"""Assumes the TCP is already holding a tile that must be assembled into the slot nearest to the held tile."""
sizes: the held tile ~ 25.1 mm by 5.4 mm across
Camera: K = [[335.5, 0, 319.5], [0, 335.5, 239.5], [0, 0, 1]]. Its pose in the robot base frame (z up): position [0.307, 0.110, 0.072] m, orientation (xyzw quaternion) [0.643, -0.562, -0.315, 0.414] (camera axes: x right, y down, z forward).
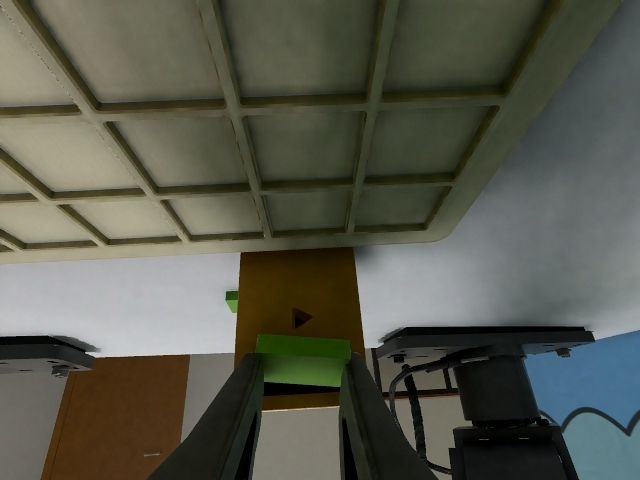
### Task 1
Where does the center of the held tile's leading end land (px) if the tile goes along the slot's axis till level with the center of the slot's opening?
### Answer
(302, 377)
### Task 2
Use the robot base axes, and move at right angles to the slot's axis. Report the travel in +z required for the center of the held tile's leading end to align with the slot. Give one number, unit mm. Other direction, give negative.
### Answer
-0.2
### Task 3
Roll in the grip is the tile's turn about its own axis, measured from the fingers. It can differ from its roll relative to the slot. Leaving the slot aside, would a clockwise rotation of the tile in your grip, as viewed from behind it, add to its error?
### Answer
Yes
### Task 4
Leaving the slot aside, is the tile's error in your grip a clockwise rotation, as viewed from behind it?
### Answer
Yes
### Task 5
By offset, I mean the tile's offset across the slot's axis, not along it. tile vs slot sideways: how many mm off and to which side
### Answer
0.6 mm, right
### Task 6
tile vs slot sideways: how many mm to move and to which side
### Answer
0.6 mm, left
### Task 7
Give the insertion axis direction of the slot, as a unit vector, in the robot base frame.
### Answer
[-0.98, -0.18, 0.00]
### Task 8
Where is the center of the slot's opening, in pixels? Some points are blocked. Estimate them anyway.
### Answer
(301, 376)
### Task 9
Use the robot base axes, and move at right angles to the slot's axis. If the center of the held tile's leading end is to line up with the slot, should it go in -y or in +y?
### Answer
+y
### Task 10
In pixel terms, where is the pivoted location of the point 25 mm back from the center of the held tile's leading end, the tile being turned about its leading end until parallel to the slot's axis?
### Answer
(296, 366)
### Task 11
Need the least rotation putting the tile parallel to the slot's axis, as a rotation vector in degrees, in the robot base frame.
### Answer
[2, -12, 4]
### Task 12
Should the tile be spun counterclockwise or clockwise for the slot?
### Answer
Counterclockwise
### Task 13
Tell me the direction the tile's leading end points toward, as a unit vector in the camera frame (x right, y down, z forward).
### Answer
[-0.06, 0.63, 0.77]
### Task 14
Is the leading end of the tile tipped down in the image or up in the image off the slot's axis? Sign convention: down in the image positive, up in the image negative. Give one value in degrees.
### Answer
12
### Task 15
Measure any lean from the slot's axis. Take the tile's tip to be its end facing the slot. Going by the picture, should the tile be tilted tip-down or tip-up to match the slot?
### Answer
tip-up
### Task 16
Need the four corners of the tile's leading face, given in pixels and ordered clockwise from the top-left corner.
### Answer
(264, 365), (340, 370), (340, 387), (262, 381)
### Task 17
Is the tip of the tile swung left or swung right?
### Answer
It's swung left.
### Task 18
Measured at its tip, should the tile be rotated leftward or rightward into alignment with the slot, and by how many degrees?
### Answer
Rightward, 4°
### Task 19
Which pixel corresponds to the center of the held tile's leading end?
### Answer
(302, 376)
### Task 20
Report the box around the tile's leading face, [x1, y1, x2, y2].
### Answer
[262, 365, 340, 387]
